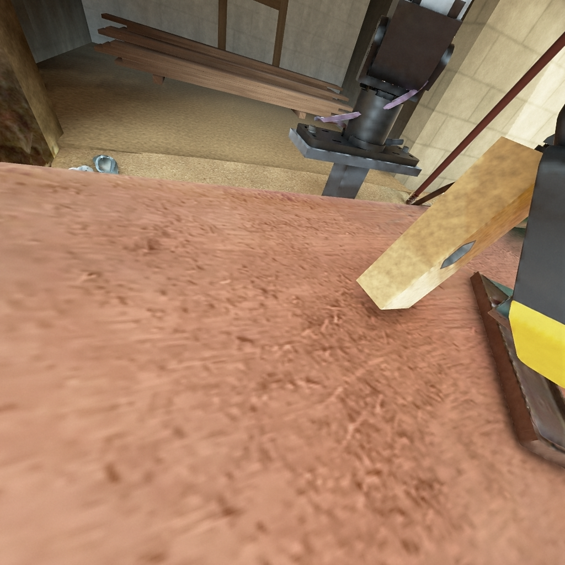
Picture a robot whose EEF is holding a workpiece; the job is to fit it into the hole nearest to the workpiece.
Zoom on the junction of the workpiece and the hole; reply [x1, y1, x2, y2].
[390, 210, 530, 350]
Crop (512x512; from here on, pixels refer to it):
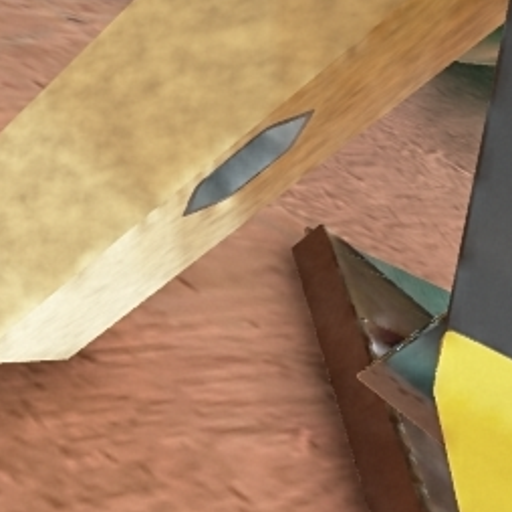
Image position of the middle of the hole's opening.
(245, 165)
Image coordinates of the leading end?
(409, 337)
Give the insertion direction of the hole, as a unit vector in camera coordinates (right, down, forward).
[-0.43, -0.73, 0.53]
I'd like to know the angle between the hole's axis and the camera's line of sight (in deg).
77 degrees
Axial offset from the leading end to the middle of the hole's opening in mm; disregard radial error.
26 mm
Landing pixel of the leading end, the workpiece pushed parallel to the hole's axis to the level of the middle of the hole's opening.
(207, 170)
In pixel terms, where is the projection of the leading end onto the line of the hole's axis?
(441, 322)
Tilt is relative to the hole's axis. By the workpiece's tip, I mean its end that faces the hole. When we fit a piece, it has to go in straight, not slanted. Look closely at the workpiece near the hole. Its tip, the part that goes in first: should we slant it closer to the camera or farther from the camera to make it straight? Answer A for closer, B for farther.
B
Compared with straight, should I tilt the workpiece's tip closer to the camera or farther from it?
Farther from the camera.
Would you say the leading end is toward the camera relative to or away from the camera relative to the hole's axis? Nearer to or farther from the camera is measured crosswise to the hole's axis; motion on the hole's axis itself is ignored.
toward
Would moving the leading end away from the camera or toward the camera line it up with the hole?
away
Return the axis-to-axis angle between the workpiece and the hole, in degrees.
5 degrees
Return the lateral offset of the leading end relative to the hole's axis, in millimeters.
11 mm
